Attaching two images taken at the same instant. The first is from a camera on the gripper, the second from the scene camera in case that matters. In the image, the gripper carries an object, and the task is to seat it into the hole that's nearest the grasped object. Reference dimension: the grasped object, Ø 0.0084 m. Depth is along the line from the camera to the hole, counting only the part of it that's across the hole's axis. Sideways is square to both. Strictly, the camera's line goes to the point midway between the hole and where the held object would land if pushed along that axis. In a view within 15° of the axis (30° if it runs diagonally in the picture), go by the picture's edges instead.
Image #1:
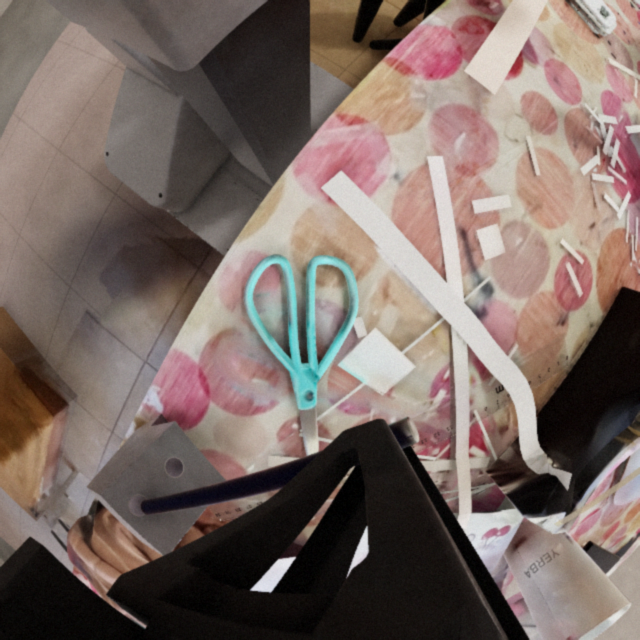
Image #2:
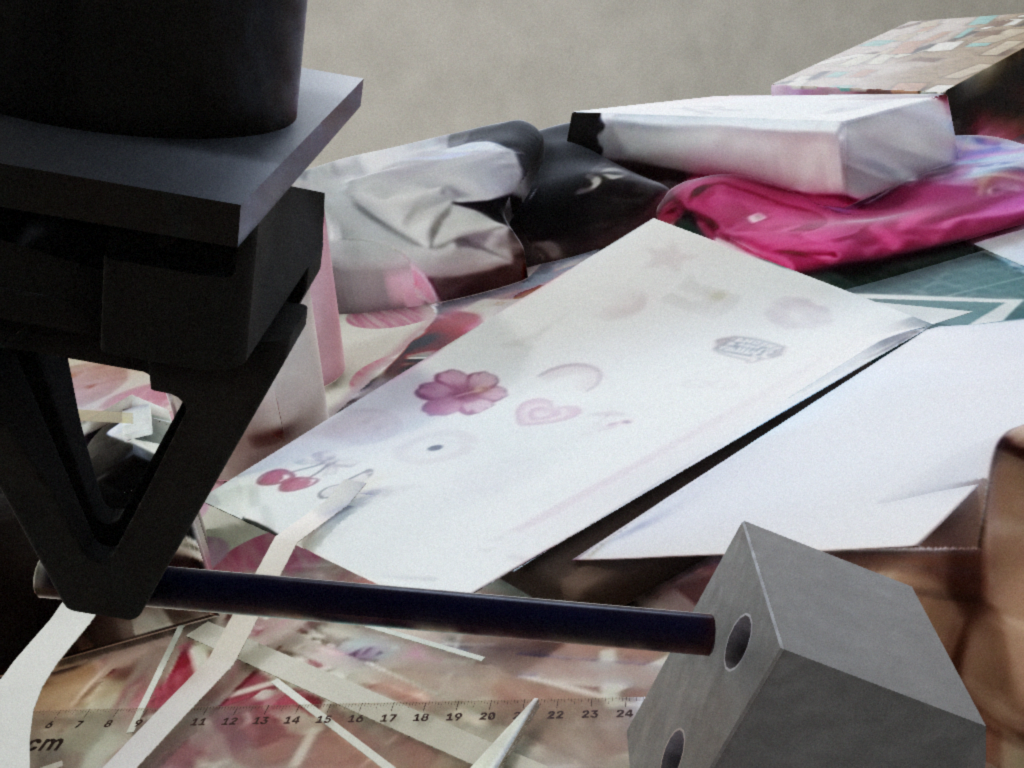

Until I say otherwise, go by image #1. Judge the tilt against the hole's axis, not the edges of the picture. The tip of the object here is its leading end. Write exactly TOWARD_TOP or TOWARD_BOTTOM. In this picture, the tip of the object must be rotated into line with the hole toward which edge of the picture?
TOWARD_TOP
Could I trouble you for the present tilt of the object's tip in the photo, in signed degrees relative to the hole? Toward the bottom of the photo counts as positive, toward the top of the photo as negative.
+16°
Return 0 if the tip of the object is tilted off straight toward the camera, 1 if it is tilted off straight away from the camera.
0
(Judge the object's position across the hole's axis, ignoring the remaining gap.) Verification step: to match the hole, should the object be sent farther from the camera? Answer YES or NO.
NO
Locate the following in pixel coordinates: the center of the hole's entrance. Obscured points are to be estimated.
(138, 505)
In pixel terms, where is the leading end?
(147, 507)
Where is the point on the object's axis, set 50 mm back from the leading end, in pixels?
(209, 495)
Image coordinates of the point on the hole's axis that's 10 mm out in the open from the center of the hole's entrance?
(145, 508)
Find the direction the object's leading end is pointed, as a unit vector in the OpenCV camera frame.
[-0.84, 0.46, 0.30]
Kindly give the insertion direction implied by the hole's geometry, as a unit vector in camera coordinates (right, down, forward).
[-0.75, 0.34, 0.56]
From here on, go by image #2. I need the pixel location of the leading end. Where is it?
(712, 634)
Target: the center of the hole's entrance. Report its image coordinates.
(737, 642)
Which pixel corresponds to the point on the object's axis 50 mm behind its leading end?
(464, 613)
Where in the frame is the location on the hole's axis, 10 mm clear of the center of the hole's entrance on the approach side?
(692, 624)
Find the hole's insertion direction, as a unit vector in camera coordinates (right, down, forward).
[0.92, 0.37, 0.11]
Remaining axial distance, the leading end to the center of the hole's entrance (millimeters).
4 mm
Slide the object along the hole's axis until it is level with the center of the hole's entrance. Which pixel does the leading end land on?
(732, 642)
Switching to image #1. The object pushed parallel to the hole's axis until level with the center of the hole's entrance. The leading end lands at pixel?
(144, 506)
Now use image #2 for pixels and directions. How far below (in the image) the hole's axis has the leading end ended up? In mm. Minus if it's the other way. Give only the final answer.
0
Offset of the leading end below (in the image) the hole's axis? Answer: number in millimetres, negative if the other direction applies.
0
